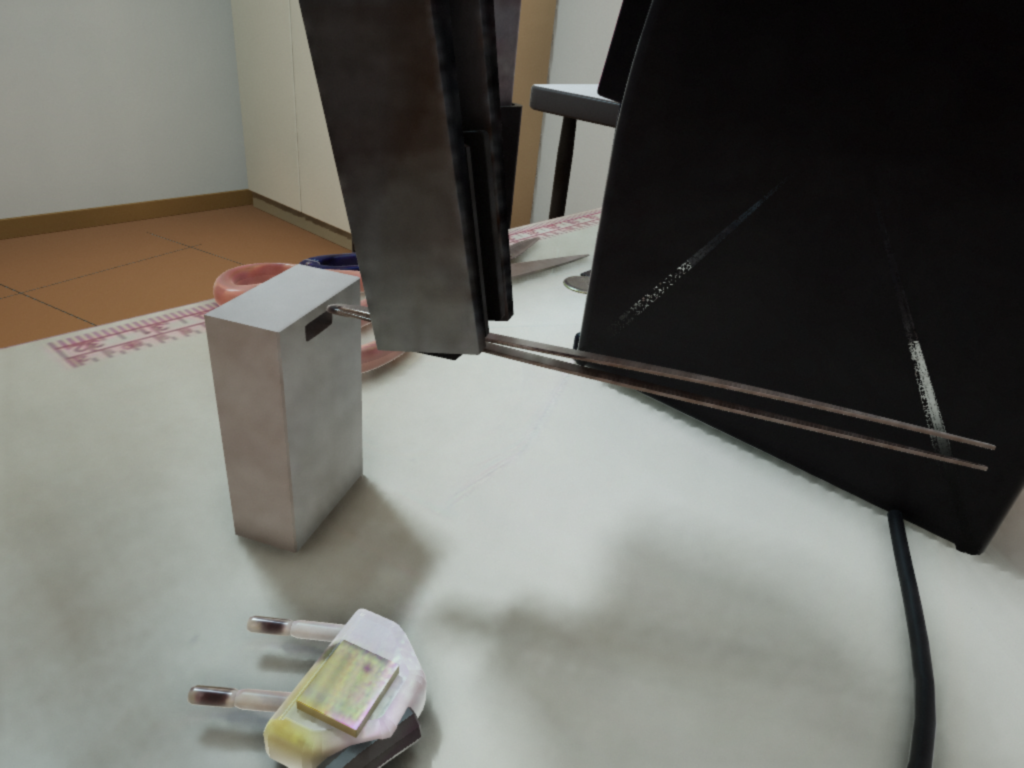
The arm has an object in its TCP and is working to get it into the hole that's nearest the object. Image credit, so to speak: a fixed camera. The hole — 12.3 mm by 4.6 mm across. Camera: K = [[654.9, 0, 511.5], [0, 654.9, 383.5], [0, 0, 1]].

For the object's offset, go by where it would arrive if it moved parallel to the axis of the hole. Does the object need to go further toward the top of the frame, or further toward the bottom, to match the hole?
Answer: Further toward the bottom

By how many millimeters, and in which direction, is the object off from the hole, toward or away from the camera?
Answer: 2 mm toward the camera

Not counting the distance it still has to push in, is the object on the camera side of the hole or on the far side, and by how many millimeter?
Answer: On the camera side, 2 mm.

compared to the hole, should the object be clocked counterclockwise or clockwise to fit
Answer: counterclockwise

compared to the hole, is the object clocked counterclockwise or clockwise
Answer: clockwise

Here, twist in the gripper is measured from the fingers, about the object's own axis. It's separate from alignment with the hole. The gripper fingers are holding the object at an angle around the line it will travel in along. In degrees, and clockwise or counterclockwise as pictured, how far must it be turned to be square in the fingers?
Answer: 18 degrees, counterclockwise

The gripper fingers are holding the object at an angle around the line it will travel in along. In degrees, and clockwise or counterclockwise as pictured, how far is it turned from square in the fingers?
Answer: 18 degrees, clockwise
